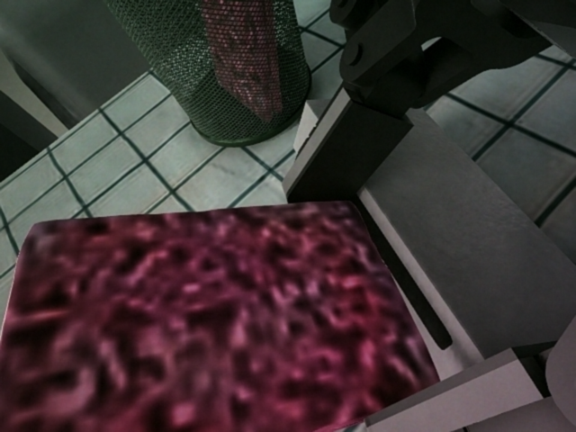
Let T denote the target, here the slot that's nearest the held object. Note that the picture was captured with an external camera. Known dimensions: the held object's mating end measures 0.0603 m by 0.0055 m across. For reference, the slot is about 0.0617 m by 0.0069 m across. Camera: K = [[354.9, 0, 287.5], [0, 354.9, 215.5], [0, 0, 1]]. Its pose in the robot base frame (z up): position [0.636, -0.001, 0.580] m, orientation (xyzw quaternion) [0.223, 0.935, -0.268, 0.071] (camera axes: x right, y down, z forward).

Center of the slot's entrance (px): [385, 250]
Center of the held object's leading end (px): [391, 280]
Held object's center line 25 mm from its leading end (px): [307, 294]
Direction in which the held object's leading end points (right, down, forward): [0.95, -0.09, 0.31]
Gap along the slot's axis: 5.7 mm
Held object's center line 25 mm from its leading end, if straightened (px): [312, 305]
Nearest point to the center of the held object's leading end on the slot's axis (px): [370, 254]
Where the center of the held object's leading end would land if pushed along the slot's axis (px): [407, 275]

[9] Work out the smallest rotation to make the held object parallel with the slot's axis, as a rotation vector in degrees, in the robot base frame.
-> [-4, -1, 7]

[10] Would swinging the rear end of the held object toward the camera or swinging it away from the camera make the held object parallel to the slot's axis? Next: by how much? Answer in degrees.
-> 4° toward

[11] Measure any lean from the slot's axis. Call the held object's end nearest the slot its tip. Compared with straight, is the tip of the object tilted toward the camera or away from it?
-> The tip is tilted 4° toward the camera.

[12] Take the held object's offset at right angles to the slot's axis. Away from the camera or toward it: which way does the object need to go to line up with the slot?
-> away

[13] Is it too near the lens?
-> Yes

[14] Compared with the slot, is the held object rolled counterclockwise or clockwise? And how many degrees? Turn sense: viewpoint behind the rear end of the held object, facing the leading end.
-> 1° counterclockwise

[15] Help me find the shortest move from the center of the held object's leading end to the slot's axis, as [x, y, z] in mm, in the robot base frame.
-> [0.9, -10.2, -1.7]

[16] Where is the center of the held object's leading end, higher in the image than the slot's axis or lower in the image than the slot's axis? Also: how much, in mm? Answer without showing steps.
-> 8.7 mm lower

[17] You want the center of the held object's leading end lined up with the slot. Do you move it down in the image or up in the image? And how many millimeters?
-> 8.7 mm up

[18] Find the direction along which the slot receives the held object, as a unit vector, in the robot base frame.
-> [-0.87, 0.00, -0.49]

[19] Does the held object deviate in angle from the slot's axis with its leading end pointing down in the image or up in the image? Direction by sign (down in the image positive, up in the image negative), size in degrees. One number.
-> 6

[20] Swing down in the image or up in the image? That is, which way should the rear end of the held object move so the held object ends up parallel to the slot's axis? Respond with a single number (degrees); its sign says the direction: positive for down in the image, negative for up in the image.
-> 6

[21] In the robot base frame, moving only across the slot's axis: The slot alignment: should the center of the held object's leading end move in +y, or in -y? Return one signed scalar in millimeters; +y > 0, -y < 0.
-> -10.2
